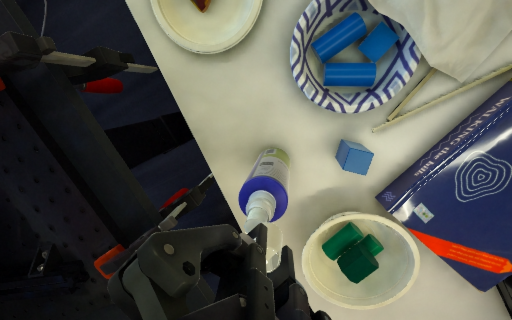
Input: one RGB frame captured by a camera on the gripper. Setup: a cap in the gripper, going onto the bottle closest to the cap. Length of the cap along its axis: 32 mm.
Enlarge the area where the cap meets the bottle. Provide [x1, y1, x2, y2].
[220, 200, 320, 300]
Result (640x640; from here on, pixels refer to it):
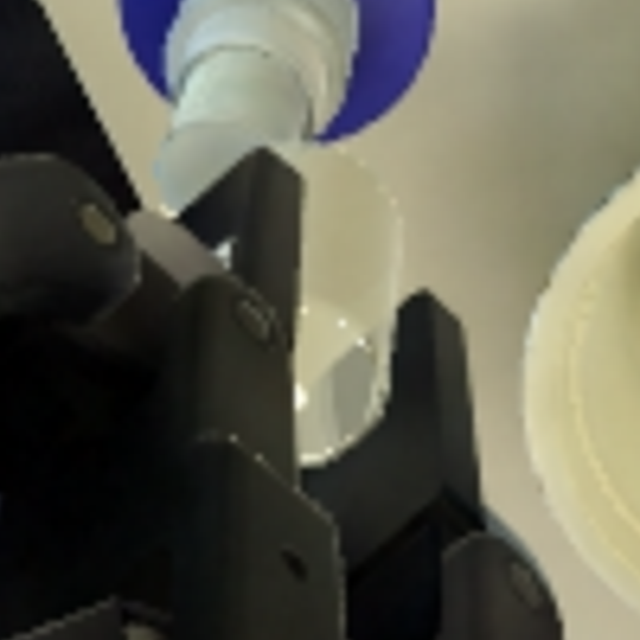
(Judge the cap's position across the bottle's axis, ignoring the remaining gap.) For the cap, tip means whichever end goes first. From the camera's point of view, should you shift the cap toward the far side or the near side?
The near side
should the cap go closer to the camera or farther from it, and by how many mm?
closer to the camera, 2.7 mm
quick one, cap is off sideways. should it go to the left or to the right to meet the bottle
to the left
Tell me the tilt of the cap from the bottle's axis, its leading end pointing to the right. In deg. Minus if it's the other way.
-2
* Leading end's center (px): [304, 230]
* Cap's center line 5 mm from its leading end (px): [302, 251]
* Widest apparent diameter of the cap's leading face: 195 px
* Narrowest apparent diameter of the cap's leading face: 174 px
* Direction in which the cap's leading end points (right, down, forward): [0.11, -0.22, 0.97]
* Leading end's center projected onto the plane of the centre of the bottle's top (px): [306, 221]
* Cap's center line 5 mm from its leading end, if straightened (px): [300, 253]
